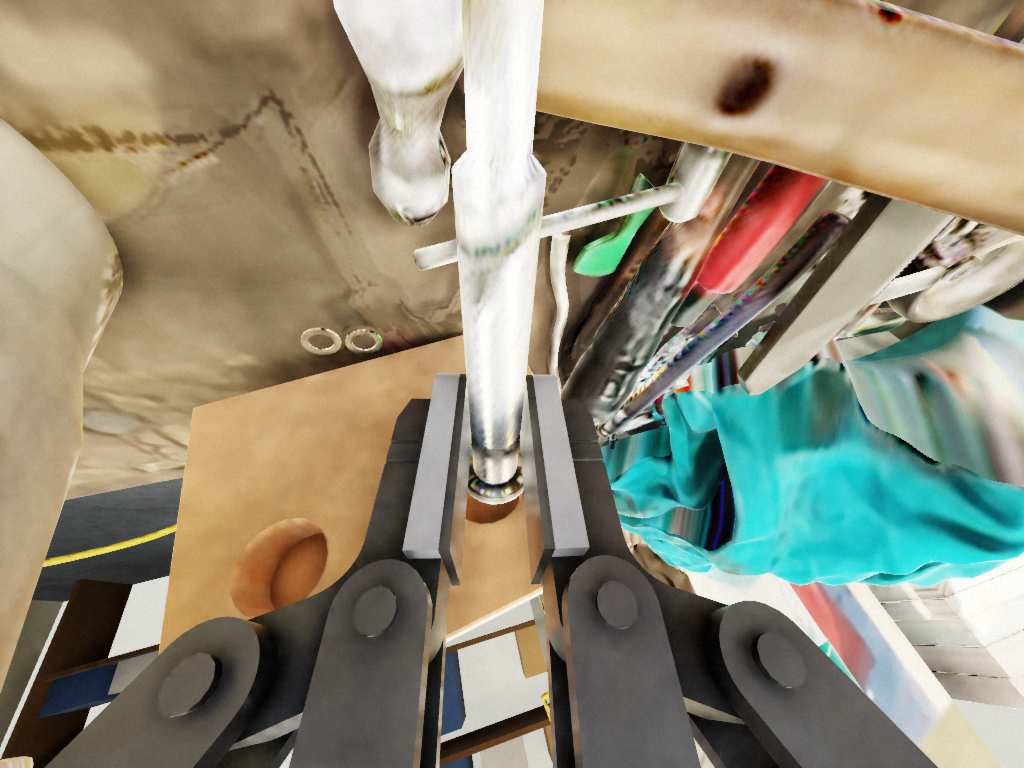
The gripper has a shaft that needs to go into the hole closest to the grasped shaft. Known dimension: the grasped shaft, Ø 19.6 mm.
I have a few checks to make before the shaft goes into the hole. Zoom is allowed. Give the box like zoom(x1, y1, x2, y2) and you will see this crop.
zoom(340, 200, 750, 610)
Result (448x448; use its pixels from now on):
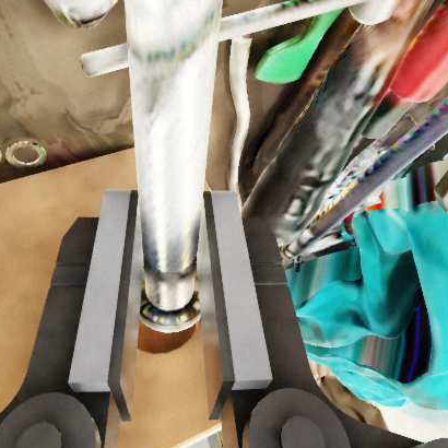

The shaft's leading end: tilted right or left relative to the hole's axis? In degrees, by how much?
1° left

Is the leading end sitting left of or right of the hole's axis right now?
right

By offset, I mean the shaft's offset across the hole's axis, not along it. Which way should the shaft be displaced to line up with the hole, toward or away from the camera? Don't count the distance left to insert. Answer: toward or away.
away

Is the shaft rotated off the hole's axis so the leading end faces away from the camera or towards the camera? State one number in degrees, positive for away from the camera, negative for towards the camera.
-8

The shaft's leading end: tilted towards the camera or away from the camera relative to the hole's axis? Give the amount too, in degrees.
8° towards
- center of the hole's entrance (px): (158, 309)
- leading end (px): (169, 298)
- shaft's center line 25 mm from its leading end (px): (170, 238)
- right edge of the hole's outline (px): (200, 307)
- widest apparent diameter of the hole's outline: 84 px
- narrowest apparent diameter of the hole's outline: 81 px
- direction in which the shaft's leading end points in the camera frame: [-0.04, 0.70, 0.71]
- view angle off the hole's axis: 20°
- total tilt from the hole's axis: 8°
